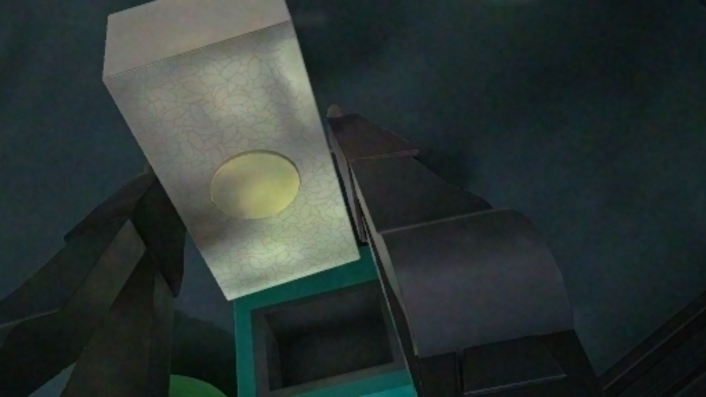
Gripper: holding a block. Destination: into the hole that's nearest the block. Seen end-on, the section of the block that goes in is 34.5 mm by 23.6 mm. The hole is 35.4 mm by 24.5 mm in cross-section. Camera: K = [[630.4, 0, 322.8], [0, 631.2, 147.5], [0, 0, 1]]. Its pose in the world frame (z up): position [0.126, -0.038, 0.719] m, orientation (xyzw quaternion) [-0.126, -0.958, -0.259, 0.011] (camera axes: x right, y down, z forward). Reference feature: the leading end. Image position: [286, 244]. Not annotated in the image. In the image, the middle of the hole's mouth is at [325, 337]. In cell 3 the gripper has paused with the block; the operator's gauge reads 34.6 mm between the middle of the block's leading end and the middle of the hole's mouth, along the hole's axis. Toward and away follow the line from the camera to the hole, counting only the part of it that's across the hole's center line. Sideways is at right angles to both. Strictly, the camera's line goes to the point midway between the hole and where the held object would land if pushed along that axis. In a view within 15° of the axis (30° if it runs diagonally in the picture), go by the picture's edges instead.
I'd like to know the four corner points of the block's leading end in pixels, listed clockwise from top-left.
[219, 231], [339, 193], [361, 259], [227, 301]
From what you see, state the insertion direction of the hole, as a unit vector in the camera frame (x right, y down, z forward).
[0.21, 0.69, 0.69]
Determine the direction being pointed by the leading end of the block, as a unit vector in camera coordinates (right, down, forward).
[0.21, 0.71, 0.67]
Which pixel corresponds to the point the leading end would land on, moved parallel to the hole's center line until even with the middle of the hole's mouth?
[315, 312]
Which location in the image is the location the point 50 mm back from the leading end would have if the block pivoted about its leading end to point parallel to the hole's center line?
[226, 102]
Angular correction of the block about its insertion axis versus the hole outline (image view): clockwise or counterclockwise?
clockwise
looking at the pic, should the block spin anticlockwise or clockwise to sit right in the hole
clockwise
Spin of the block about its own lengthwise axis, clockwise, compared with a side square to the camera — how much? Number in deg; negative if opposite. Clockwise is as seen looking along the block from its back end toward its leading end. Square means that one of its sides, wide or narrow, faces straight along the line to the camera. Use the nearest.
7.4
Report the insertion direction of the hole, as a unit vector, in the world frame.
[0.00, 0.97, -0.24]
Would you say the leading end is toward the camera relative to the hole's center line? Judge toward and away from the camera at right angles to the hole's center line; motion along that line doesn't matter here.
No
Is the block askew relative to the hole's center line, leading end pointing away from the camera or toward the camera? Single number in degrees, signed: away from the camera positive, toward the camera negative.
-1.8
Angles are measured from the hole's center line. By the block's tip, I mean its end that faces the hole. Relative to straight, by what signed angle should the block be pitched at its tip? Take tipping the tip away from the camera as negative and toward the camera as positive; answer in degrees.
-1.8°
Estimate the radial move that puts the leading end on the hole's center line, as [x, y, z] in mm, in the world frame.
[-1.8, 2.1, 8.4]
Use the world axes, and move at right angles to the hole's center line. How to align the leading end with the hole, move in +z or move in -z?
+z
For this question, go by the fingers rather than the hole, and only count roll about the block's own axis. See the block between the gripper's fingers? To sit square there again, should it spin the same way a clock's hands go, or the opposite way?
It should spin the same way as a clock's hands, by 5.8°.
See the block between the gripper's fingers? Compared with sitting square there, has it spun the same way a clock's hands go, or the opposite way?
It has spun the opposite way to a clock's hands, by 5.8°.
